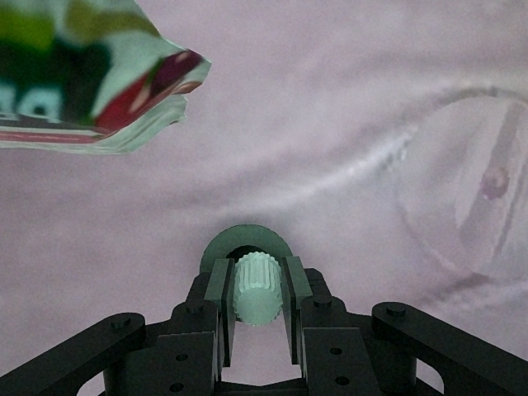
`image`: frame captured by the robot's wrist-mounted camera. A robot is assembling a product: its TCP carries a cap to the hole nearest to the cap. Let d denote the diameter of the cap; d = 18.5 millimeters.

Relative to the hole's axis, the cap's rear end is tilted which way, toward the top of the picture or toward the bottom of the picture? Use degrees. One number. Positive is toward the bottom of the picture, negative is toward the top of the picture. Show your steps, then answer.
Leading end at (257,273)
20 mm back along its center line: (257,301)
If it were straight, that would be at (257,277)
The difference has a component of 23.6 px toward the bottom of the picture
At about 3.05 px/mm, that's 23.6 / 3.05 = 7.7 mm
Its rear end leans asin(7.7 / 20) = 23° that way, so its leading end points toward the top of the picture
=> 23
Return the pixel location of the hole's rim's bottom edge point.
(247,300)
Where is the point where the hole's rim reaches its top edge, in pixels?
(248,245)
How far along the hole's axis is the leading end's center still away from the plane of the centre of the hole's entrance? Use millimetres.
Unclear from nearly end-on: about 0 to 12 mm. A look from the side would settle it.
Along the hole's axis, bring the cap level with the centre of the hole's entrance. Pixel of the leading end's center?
(257,272)
